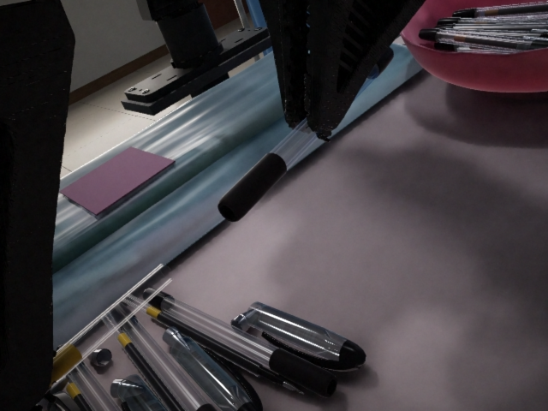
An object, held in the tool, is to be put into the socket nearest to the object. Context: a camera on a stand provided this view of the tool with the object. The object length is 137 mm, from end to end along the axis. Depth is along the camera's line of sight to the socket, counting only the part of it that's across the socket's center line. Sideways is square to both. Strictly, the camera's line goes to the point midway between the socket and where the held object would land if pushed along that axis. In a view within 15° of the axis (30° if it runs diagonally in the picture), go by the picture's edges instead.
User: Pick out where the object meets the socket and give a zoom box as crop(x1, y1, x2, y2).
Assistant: crop(40, 170, 270, 400)
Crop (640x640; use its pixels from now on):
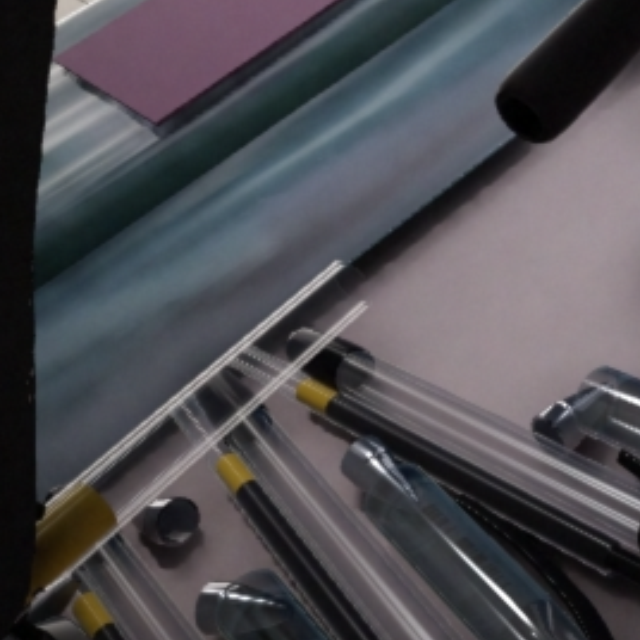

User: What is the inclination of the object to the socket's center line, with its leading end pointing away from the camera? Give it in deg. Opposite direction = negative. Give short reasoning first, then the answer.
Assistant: If it were straight, the object would be seen about 71° from end-on
It's seen about 62° from end-on
Its rear end leans 71 - 62 = 9° toward the camera, so its leading end points away from the camera
=> 9

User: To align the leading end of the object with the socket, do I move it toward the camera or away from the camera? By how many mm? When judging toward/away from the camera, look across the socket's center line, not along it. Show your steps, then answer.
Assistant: Leading end at (352, 283), socket at (522, 116)
Gap along the axis ≈ 28.9 mm
Pushed straight in, it lands at (520, 98)
Its miss has a component of 12.2 px toward the camera
Scale that way ≈ 4.3 px/mm
Offset = 12.2 / 4.3 = 2.8 mm
=> 2.8 mm away

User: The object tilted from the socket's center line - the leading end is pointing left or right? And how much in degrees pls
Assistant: 6° right
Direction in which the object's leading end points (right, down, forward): [0.53, -0.49, 0.69]
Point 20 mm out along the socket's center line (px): (412, 238)
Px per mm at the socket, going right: 8.7
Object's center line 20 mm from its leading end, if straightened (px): (209, 441)
